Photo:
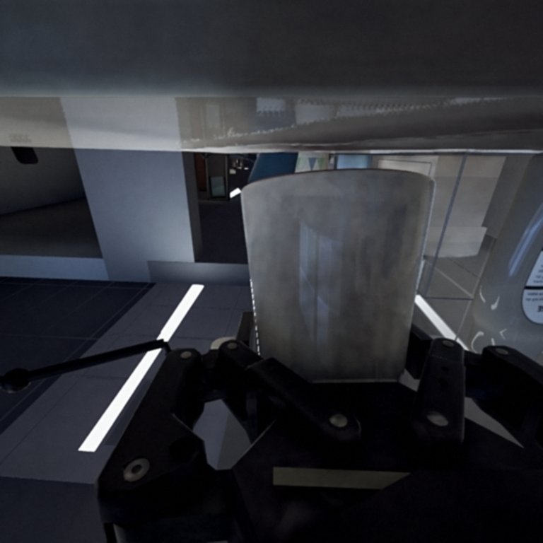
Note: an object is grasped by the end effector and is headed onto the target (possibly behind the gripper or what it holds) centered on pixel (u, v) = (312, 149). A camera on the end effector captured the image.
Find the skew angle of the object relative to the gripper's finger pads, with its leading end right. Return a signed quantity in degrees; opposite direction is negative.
-1

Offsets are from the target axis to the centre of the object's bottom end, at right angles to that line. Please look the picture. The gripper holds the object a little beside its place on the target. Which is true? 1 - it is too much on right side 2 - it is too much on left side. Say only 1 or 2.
1

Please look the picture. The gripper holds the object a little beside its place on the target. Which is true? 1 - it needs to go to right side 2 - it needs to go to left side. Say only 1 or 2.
2

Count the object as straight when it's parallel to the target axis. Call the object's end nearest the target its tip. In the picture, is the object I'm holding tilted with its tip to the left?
Yes

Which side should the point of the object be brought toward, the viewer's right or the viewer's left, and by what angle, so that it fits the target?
The viewer's right, 4°

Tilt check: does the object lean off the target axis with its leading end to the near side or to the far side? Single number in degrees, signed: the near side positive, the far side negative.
-15

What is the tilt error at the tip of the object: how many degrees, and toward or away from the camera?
15° away from the camera
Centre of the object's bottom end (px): [330, 189]
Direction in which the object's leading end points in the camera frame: [-0.01, -0.99, -0.15]
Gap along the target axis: 17.8 mm
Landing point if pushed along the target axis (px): [334, 149]
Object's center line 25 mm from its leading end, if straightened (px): [325, 238]
